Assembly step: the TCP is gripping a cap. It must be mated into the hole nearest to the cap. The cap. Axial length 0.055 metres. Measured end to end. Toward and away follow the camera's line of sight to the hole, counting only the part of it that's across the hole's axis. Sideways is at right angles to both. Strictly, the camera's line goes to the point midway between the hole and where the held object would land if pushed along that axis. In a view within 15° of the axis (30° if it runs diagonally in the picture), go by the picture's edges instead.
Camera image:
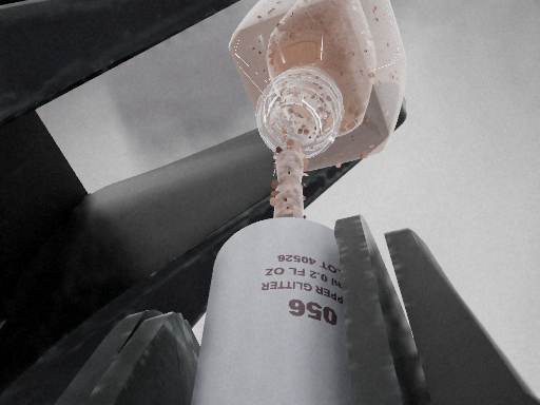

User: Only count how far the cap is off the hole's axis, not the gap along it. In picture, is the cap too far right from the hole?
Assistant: Yes

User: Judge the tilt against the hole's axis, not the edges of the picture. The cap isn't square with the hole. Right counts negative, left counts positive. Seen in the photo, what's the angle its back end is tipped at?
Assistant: -11°

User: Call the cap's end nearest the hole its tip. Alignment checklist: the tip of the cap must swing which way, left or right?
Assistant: right
